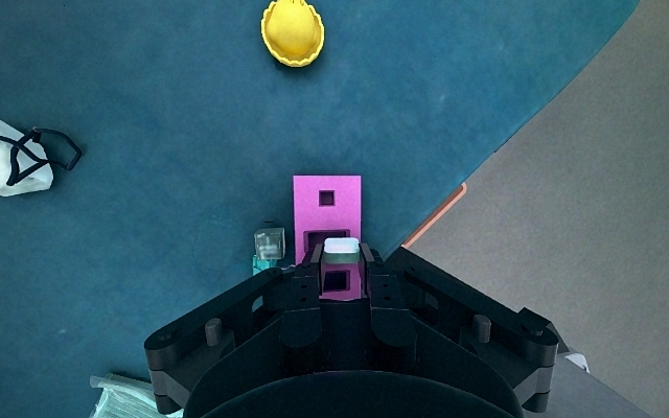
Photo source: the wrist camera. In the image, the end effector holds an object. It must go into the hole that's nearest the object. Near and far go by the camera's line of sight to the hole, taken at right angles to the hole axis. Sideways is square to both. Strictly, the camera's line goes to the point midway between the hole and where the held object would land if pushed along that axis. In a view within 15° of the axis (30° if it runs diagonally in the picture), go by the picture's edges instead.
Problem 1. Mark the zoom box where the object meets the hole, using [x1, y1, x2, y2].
[270, 180, 390, 300]
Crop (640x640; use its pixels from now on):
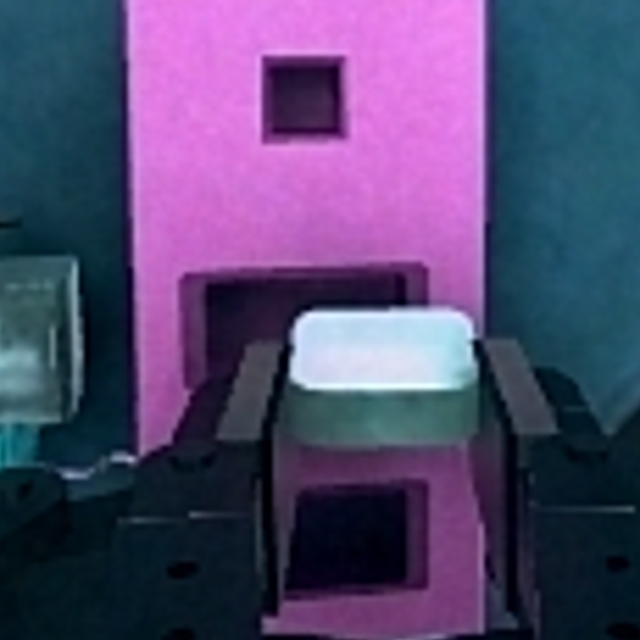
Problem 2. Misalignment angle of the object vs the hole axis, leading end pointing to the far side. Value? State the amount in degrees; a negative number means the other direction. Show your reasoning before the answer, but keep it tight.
Leading end at (382, 337)
20 mm back along its center line: (383, 409)
If it were straight, that would be at (408, 375)
The difference has a component of 19.2 px to the far side
At about 7.02 px/mm, that's 19.2 / 7.02 = 2.7 mm
Its rear end leans asin(2.7 / 20) = 8° that way, so its leading end points to the near side
Answer: -8
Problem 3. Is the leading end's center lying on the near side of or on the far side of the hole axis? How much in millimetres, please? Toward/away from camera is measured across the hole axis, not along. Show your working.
Leading end at (382, 337), hole at (307, 325)
Gap along the axis ≈ 7.7 mm
Pushed straight in, it lands at (373, 325)
Its miss has a component of 32.8 px to the far side
Scale that way ≈ 6.03 px/mm
Offset = 32.8 / 6.03 = 5.4 mm
Answer: far side, 5.4 mm
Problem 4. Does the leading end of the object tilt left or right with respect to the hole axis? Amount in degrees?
right, 15°
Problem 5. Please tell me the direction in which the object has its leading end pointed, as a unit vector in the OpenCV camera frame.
[0.03, -0.33, 0.94]
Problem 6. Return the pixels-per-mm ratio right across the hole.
6.3
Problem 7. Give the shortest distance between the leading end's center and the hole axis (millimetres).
10.8 mm
